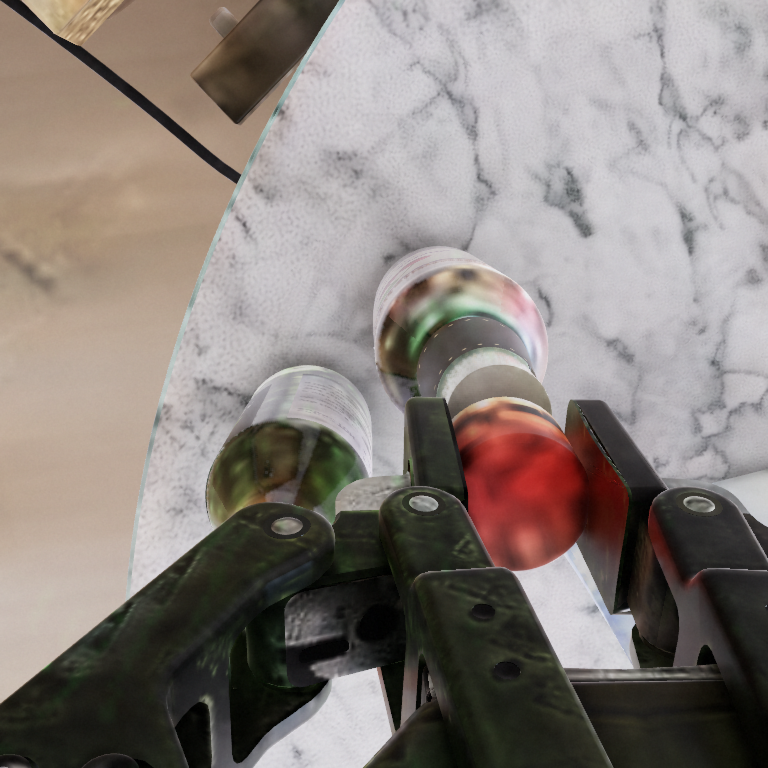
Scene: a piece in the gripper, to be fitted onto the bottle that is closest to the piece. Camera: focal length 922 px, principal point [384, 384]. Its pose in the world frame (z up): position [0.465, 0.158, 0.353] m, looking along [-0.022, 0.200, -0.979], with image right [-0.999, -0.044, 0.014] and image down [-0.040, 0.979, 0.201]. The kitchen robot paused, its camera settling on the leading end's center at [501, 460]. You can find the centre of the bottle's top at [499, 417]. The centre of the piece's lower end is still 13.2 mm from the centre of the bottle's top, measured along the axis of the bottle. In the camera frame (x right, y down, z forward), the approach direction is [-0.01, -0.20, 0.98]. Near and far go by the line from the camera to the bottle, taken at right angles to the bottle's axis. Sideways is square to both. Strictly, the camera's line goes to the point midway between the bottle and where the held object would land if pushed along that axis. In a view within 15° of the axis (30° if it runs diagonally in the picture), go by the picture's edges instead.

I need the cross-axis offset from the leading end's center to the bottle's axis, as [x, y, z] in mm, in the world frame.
[-1.1, -5.1, 0.0]
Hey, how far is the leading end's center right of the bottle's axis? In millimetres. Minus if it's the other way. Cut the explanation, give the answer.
-3.5
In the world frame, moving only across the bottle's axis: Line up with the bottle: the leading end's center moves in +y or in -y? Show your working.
Move right ≈ 3.5 mm, along [-0.86, -0.51, 0.00]
Move away from the camera ≈ -3.9 mm, along [-0.51, 0.86, 0.00]
y: 3.5 × -0.51 + -3.9 × 0.86 = -5.1 mm
So: -y
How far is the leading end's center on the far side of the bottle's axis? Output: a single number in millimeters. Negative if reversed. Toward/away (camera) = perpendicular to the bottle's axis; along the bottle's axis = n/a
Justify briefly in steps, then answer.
Leading end at [501, 460], bottle at [499, 417]
Gap along the axis ≈ 13.2 mm
Pushed straight on, it lands at [492, 441]
Its miss has a component of 18.8 px away from the camera
Scale that way ≈ 4.85 px/mm
Offset = 18.8 / 4.85 = 3.9 mm
So: 3.9
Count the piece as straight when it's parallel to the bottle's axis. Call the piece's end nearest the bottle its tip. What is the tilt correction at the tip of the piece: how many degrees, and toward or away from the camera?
4° away from the camera
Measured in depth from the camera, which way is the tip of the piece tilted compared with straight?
Toward the camera
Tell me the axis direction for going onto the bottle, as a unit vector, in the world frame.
[0.00, 0.00, -1.00]
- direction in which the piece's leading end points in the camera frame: [-0.04, -0.27, 0.96]
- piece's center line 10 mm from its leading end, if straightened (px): [509, 476]
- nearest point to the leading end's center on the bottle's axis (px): [508, 434]
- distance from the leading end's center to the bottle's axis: 5.2 mm
